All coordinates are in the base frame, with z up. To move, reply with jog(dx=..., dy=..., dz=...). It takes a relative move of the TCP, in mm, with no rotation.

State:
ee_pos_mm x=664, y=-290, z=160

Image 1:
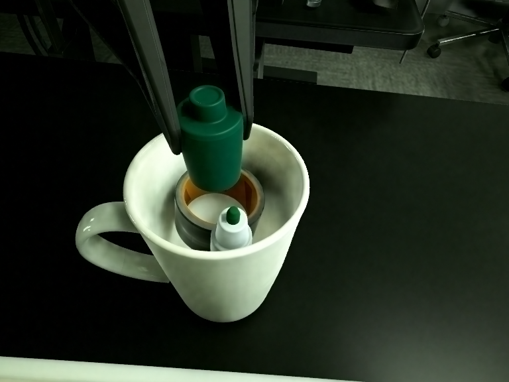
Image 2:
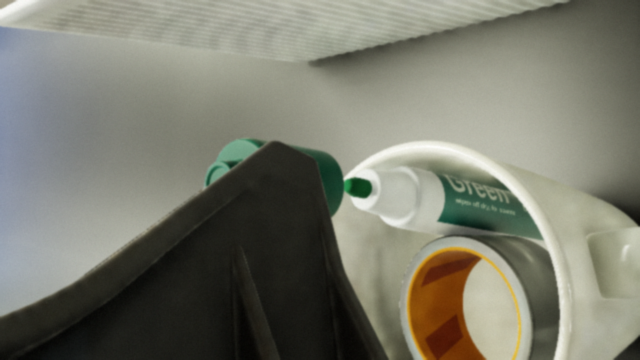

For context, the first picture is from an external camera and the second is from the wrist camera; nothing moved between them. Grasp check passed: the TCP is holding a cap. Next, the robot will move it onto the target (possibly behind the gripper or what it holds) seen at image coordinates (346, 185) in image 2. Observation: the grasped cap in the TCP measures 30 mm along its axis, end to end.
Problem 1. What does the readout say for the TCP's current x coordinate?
664 mm
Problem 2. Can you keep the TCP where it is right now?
jog(dx=0, dy=0, dz=0)
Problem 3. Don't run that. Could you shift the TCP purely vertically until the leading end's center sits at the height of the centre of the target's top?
jog(dx=0, dy=0, dz=-18)
